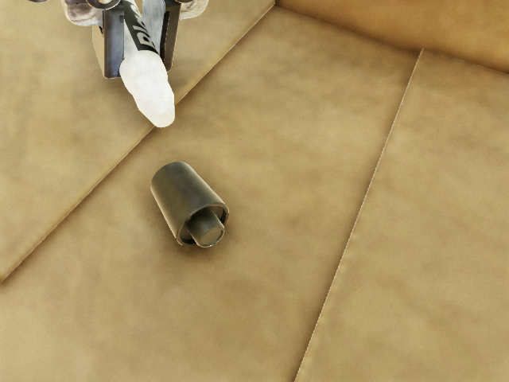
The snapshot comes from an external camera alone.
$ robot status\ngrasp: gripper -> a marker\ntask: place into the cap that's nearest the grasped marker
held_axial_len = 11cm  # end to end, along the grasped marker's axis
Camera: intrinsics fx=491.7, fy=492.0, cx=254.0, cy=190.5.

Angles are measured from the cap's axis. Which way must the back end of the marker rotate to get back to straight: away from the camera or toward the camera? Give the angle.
Away from the camera, 5°
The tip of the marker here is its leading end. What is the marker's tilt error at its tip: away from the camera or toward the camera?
The tip is off by 5° away from the camera.
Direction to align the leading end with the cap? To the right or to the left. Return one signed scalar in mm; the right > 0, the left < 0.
-10.5
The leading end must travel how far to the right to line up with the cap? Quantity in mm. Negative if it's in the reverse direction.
-10.5
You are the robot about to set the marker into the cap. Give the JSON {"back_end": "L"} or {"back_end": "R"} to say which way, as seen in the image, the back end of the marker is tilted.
{"back_end": "R"}
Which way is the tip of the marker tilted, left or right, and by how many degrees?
Left, 11 degrees
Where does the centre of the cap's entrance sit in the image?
[170, 178]
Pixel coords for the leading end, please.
[164, 120]
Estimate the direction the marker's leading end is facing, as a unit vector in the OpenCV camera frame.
[0.41, 0.79, -0.45]
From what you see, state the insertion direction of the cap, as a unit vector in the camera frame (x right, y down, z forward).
[0.55, 0.66, -0.52]
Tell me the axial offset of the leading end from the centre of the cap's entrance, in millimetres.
26.1
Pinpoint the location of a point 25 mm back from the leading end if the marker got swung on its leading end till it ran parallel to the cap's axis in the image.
[135, 83]
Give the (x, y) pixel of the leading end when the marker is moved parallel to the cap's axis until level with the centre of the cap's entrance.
[198, 164]
